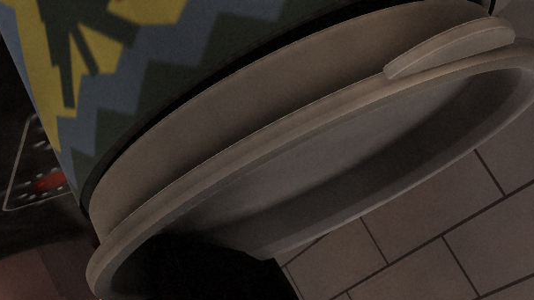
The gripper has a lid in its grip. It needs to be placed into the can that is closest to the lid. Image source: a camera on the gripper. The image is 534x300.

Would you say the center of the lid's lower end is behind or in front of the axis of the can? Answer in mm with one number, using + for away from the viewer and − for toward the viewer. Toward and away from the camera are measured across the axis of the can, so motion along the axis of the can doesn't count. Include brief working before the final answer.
Leading end at (289, 133), can at (289, 120)
Gap along the axis ≈ 2.6 mm
Pushed straight in, it lands at (281, 117)
Its miss has a component of 6.9 px toward the viewer
Scale that way ≈ 1.99 px/mm
Offset = 6.9 / 1.99 = 3.5 mm
=> -3.5
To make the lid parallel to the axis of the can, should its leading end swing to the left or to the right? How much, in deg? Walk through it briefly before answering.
Leading end at (289, 133)
10 mm back along its center line: (322, 198)
If it were straight, that would be at (324, 197)
The difference has a component of 1.6 px to the left
At about 7.58 px/mm, that's 1.6 / 7.58 = 0.2 mm
Its back end leans asin(0.2 / 10) = 1° that way, so its leading end points to the right
=> Left, 1°
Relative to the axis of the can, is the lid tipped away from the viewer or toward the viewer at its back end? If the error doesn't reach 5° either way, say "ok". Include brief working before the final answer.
If it were straight, the lid would be seen about 75° from end-on
It's seen about 74° from end-on
Its back end leans 75 - 74 = 1° toward the viewer, so its leading end points away from the viewer
=> ok
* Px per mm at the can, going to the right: 7.1
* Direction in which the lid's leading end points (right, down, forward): [-0.42, -0.88, 0.25]
